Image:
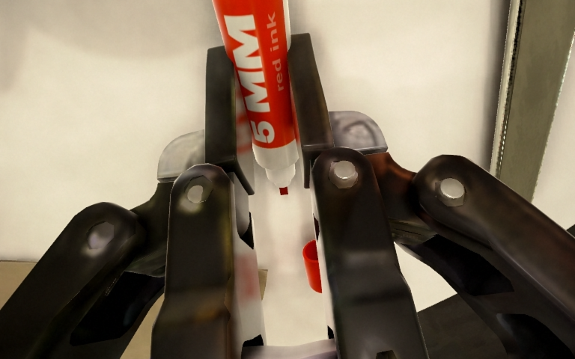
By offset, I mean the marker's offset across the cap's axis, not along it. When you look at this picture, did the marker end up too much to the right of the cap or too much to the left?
left
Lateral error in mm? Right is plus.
-6.4 mm
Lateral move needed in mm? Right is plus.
6.4 mm
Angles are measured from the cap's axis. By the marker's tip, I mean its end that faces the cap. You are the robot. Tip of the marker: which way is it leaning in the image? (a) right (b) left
b
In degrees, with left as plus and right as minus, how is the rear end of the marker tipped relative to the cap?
-6°
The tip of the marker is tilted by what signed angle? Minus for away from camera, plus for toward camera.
-13°
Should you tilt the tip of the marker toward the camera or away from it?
toward
